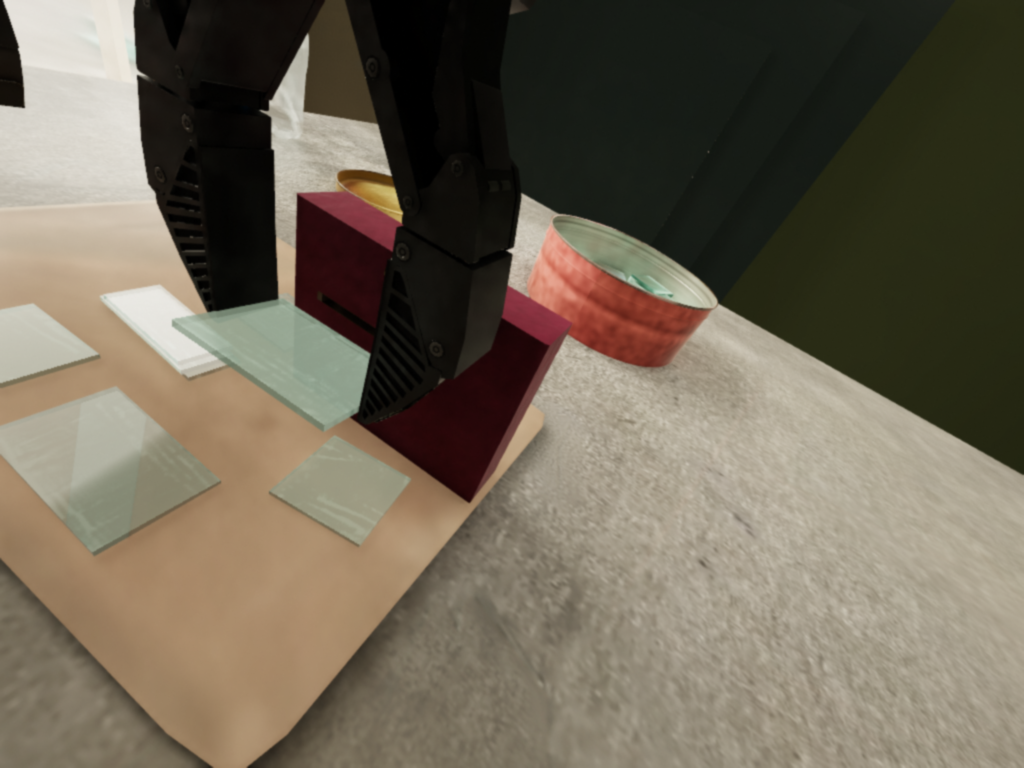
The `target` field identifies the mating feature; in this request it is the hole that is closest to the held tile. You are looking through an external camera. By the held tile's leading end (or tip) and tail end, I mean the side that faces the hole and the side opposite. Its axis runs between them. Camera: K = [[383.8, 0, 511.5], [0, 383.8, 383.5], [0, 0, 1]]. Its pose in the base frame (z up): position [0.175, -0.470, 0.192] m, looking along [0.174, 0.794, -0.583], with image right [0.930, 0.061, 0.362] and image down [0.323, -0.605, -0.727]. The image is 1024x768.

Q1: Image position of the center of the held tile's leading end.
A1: [343, 339]
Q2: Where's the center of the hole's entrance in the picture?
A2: [376, 333]
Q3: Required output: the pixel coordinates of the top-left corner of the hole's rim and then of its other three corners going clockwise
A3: [322, 293], [436, 368], [434, 376], [321, 301]
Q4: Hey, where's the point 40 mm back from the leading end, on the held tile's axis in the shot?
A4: [256, 369]
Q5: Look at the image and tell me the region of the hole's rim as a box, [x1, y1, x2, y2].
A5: [321, 293, 436, 376]
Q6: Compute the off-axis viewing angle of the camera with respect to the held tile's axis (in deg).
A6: 49°
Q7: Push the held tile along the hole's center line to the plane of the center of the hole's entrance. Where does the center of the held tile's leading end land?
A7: [378, 324]
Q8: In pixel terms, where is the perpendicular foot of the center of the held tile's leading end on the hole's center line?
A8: [341, 349]
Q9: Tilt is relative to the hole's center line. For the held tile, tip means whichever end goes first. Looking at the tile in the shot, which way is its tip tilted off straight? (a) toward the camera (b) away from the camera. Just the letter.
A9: b
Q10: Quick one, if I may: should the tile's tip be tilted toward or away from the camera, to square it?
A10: Toward
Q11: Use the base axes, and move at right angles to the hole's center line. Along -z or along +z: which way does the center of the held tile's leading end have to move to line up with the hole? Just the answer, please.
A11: -z
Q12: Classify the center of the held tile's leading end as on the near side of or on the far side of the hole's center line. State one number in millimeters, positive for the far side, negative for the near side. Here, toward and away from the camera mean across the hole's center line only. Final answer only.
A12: -4.3
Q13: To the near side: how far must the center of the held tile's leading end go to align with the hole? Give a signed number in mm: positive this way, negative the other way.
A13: -4.3
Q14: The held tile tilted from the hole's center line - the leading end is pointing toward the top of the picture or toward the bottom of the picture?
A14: Down
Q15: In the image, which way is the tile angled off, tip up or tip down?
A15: Tip down
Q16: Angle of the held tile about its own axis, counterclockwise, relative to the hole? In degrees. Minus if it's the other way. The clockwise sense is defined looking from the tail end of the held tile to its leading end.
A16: +1
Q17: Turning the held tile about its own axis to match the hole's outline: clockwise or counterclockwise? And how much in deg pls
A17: Clockwise, 1°
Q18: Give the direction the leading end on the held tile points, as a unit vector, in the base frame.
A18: [0.39, 0.92, -0.10]
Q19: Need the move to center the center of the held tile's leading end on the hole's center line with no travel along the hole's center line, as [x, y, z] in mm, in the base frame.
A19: [-0.1, 0.1, -5.6]
